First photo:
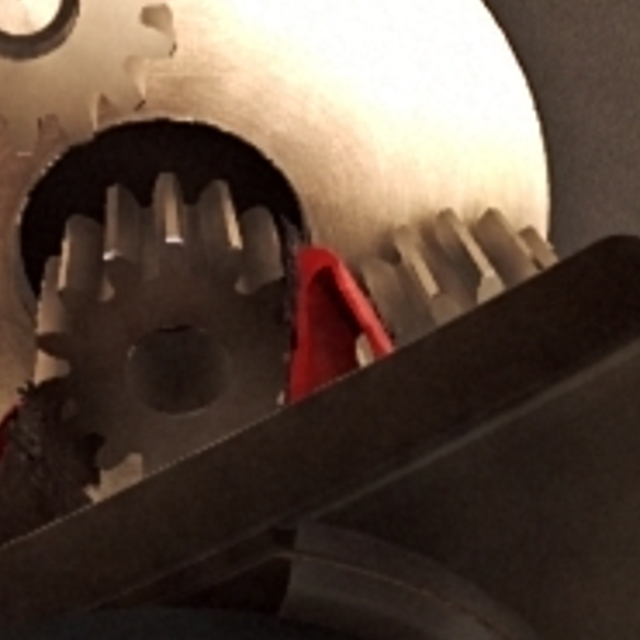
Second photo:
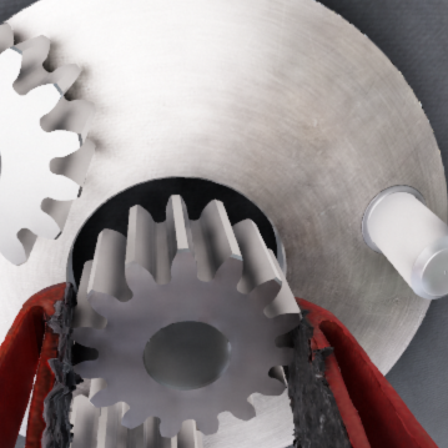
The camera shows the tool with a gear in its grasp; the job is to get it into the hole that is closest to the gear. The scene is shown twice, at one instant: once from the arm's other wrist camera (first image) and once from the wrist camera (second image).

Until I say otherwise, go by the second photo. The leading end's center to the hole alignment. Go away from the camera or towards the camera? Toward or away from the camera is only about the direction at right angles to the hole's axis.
Away
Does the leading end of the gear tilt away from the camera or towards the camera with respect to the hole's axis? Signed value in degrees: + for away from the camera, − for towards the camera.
0.9
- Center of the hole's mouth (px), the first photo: [162, 261]
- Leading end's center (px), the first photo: [171, 291]
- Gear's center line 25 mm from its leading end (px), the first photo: [177, 371]
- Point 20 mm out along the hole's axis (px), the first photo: [164, 317]
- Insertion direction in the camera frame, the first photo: [0.06, -0.51, 0.86]
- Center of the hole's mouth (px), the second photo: [177, 281]
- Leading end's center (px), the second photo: [180, 285]
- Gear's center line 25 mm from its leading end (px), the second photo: [187, 355]
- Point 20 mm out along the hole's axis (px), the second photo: [182, 332]
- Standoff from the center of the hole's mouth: 7 mm
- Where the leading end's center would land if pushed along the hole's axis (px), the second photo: [178, 271]
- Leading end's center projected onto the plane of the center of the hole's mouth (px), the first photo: [170, 274]
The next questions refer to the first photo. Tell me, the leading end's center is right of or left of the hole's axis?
Right
